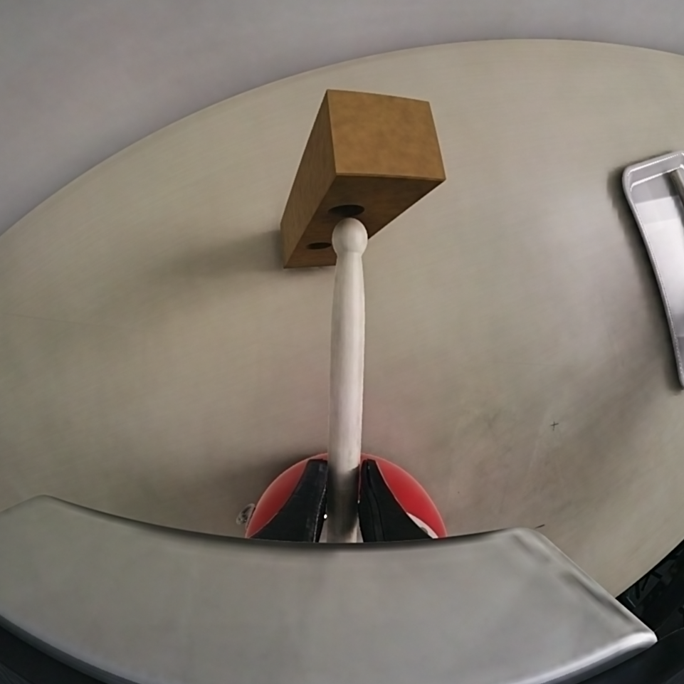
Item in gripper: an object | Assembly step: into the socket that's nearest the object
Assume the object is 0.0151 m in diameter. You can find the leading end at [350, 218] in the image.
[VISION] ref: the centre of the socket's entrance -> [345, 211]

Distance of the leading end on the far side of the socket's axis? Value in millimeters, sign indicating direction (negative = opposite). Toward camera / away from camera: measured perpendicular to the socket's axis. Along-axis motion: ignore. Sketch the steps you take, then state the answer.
Leading end at [350, 218], socket at [345, 211]
Gap along the axis ≈ 1.8 mm
Pushed straight in, it lands at [349, 214]
Its miss has a component of 3.7 px away from the camera
Scale that way ≈ 0.72 px/mm
Offset = 3.7 / 0.72 = 5.1 mm
So: 5.1
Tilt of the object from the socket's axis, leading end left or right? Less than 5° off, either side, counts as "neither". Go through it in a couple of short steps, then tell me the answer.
Leading end at [350, 218]
50 mm back along its center line: [347, 334]
If it were straight, that would be at [362, 333]
The difference has a component of 15.0 px left
At about 2.39 px/mm, that's 15.0 / 2.39 = 6.3 mm
Its rear end leans asin(6.3 / 50) = 7° that way, so its leading end points right
So: right
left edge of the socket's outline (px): [326, 213]
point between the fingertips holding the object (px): [343, 480]
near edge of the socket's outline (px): [345, 205]
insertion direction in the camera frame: [-0.10, -0.99, 0.01]
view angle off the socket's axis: 71°
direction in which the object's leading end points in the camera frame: [0.03, -1.00, 0.02]
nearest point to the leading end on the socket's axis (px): [346, 215]
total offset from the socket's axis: 5.4 mm
